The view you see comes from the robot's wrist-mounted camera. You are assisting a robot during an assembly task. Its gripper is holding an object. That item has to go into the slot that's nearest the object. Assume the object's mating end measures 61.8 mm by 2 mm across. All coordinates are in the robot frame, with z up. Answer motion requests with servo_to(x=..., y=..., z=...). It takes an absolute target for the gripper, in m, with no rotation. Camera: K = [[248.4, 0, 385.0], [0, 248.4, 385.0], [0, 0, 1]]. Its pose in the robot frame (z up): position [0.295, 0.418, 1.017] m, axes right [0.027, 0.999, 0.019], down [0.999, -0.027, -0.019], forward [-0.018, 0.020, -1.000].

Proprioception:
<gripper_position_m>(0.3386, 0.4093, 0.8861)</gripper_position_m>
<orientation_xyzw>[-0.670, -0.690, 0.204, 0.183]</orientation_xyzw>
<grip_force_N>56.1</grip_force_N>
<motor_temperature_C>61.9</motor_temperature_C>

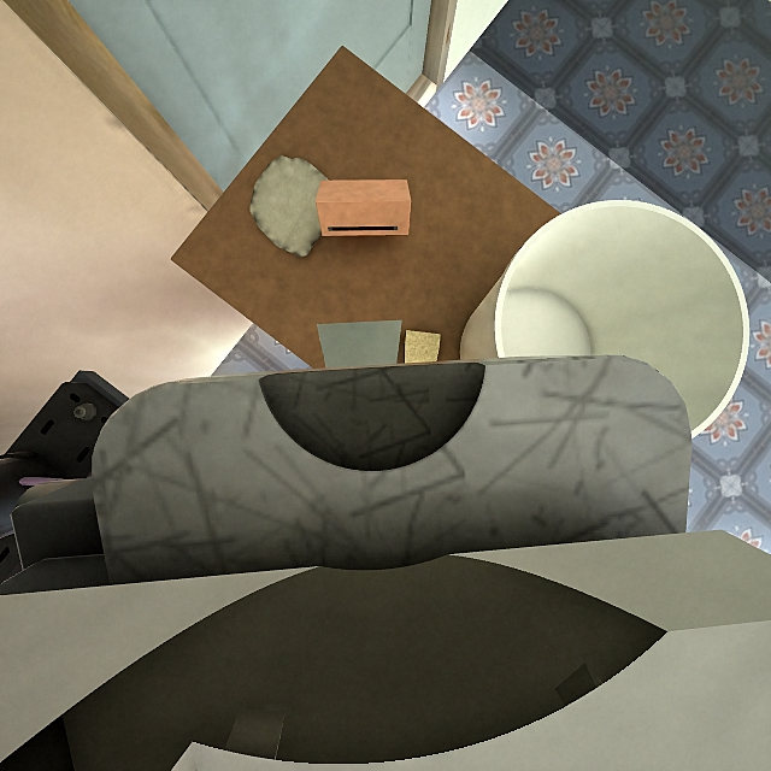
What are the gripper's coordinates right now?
(0.3386, 0.4093, 0.8861)

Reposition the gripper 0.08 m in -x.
servo_to(x=0.2586, y=0.4093, z=0.8861)

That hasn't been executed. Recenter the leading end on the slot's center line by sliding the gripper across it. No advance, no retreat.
servo_to(x=0.3383, y=0.4096, z=0.8866)

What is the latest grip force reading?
56.1 N
